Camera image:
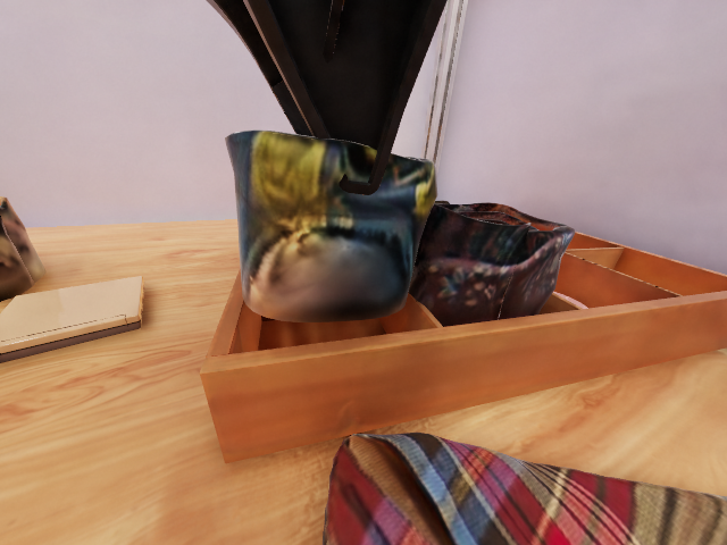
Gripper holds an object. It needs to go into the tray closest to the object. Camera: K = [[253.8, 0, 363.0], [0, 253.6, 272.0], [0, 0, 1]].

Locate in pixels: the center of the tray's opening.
[329, 290]

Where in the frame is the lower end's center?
[326, 277]

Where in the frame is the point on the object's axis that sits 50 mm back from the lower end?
[333, 178]

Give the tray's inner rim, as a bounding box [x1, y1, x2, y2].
[227, 257, 439, 356]

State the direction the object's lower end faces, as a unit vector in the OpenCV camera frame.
[-0.13, 0.91, 0.41]

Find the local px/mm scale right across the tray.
1.9

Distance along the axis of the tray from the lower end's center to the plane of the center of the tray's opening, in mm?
4.4 mm

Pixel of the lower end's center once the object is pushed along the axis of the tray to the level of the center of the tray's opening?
[326, 285]

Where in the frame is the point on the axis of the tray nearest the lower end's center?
[329, 282]

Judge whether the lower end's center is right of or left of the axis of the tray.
Left

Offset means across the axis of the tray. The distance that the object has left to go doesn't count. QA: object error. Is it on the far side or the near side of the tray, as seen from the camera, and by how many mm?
Far side, 5.6 mm

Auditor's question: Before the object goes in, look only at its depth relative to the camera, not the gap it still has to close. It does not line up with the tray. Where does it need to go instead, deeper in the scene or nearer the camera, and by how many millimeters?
Nearer the camera, 5.6 mm

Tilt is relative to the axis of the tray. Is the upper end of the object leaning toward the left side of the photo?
No

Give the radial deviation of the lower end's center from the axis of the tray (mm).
5.9 mm
